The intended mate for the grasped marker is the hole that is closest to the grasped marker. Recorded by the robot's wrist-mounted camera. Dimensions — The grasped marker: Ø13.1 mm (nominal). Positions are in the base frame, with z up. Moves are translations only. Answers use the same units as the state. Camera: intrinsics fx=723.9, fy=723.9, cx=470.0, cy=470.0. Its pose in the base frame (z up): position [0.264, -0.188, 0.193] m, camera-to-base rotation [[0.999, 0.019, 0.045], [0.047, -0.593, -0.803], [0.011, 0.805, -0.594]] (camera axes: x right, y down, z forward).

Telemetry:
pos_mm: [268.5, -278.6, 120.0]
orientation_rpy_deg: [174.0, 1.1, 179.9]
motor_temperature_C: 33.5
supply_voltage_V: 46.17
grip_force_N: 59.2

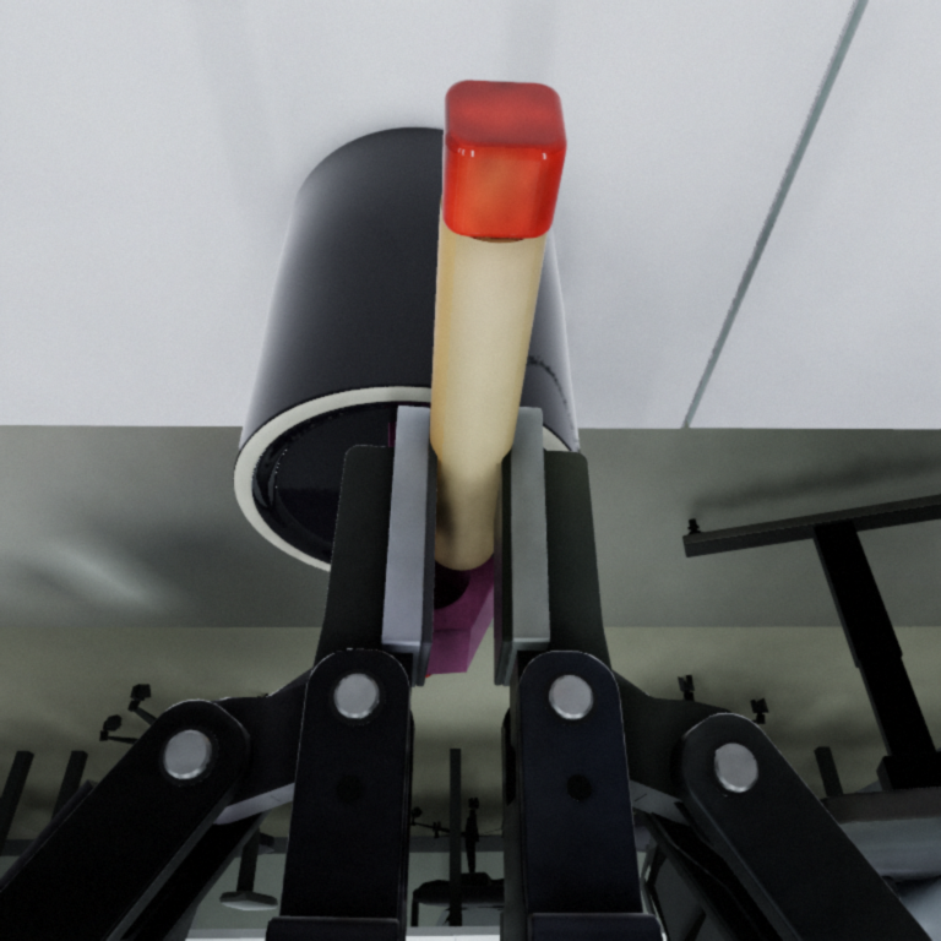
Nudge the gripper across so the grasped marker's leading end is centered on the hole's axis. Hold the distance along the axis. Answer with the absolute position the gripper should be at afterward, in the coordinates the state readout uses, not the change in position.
[262.8, -278.6, 126.7]
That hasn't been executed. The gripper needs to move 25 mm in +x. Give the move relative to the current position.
[25.0, 0.0, 0.0]
